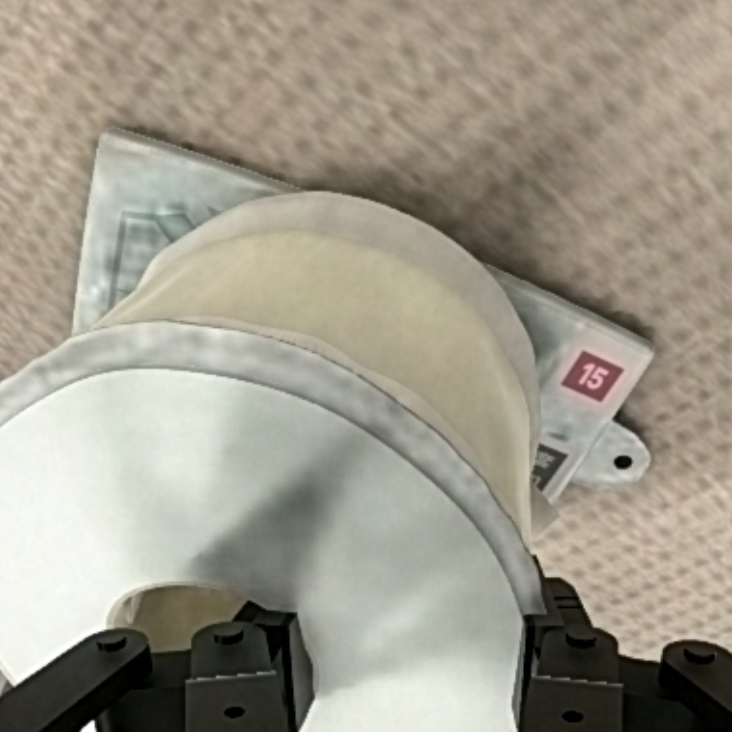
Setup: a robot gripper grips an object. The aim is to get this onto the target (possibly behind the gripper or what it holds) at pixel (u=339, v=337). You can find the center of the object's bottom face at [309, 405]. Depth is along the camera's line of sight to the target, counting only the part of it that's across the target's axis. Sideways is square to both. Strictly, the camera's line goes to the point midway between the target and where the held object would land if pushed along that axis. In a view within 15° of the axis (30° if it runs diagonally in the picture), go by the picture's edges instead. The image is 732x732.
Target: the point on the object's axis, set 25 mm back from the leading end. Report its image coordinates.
[286, 450]
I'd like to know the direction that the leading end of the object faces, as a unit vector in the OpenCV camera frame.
[0.11, -0.61, 0.79]
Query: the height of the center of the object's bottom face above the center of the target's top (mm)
16
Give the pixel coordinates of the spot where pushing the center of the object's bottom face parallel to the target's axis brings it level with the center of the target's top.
[322, 375]
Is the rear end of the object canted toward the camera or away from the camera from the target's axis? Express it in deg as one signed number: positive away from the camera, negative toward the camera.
-7
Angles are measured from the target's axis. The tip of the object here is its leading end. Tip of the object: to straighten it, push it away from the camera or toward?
Toward
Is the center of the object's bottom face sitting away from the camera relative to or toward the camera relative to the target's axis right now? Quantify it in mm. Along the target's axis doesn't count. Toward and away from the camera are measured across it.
16 mm away
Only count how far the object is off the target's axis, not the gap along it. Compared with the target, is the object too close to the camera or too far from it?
Too far
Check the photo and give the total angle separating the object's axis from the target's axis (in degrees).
7
